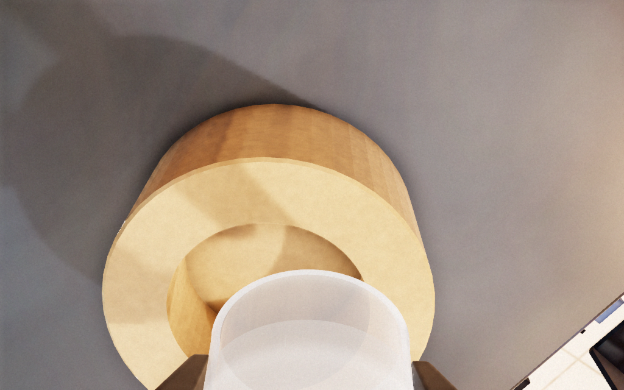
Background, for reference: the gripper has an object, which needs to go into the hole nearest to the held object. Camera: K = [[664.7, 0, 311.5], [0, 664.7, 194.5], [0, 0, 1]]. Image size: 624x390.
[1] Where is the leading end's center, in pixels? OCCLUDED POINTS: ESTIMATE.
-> (310, 345)
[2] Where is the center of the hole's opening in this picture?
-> (268, 313)
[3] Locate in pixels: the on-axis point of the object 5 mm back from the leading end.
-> (309, 365)
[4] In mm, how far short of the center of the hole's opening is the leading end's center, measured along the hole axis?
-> 10 mm
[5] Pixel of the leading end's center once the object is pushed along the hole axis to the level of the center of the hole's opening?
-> (310, 312)
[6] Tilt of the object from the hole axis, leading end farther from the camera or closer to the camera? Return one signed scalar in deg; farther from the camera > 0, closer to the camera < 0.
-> -8
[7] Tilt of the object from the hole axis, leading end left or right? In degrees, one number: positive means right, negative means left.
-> 0
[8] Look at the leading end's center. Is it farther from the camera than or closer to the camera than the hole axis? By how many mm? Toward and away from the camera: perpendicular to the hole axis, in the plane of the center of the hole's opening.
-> 1 mm closer
